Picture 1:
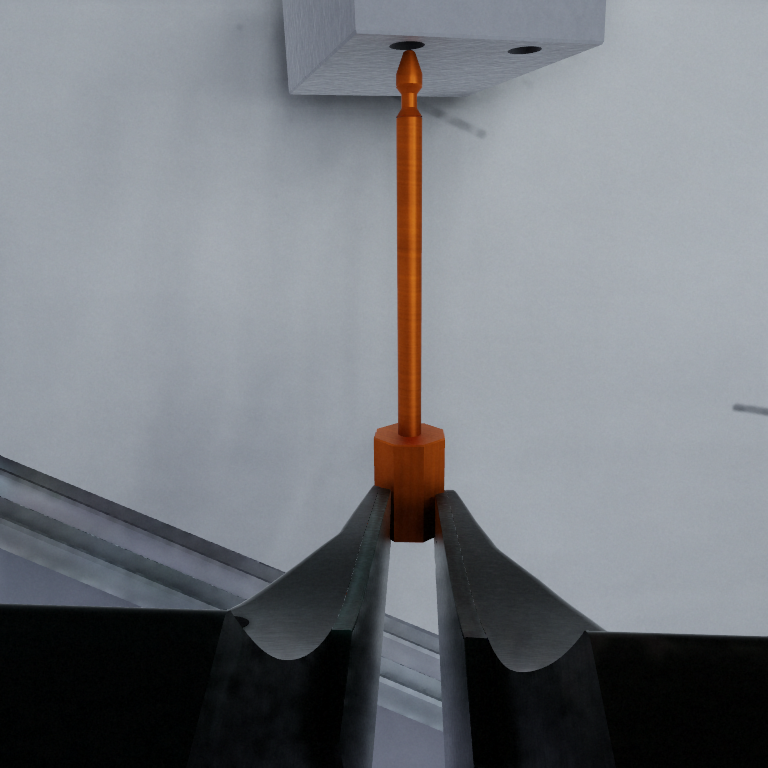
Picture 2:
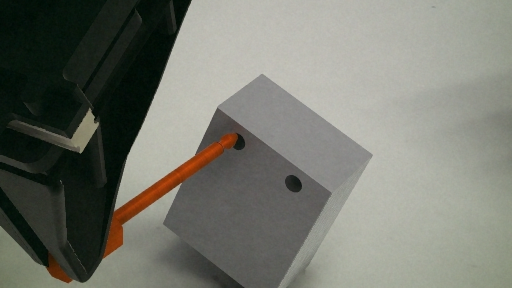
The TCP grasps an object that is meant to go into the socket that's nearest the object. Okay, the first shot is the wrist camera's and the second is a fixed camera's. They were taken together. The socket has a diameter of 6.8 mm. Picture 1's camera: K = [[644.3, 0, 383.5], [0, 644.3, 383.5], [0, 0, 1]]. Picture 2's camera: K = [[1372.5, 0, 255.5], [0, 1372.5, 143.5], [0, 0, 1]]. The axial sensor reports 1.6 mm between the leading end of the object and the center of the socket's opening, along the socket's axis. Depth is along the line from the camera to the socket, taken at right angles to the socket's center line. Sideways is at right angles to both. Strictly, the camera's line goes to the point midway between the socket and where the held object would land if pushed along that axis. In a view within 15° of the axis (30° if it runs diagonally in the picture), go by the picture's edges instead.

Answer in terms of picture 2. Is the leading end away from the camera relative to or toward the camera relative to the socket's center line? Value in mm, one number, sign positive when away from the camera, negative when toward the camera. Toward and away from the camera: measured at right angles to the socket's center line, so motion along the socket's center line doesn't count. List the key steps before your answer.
Picture 2: leading end at (235, 135), socket at (236, 141)
Picture 1: leading end at (409, 50), socket at (407, 45)
Let g be the gap along the axis, d the offset away from picture 2's camera, and s the offset downward in picture 2
s ≈ -1.8 mm
In picture 2 it looks -0.9 mm out along the axis: 0.67 g + 0.75 d = -0.9
In picture 1 it looks 0.9 mm out along the axis: 0.98 g + 0.16 d + 0.14 s = 0.9
Solving: g = 1.6 mm, d = -2.6 mm
Answer: -2.6

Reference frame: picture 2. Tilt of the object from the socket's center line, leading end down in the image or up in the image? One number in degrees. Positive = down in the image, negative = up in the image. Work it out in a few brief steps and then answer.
Leading end at (235, 135)
50 mm back along its center line: (151, 194)
If it were straight, that would be at (155, 198)
The difference has a component of 5.1 px up in the image
At about 3.08 px/mm, that's 5.1 / 3.08 = 1.7 mm
Its rear end leans asin(1.7 / 50) = 2° that way, so its leading end points down in the image
Answer: +2
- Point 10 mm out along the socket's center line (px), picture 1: (408, 102)
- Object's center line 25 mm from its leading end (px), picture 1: (409, 190)
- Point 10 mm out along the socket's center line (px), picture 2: (221, 153)
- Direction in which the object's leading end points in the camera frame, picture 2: [0.53, -0.39, 0.75]
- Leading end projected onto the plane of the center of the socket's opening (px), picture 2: (238, 134)
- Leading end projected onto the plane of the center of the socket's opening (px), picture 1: (408, 41)

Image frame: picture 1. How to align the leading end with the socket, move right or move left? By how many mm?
0.4 mm left
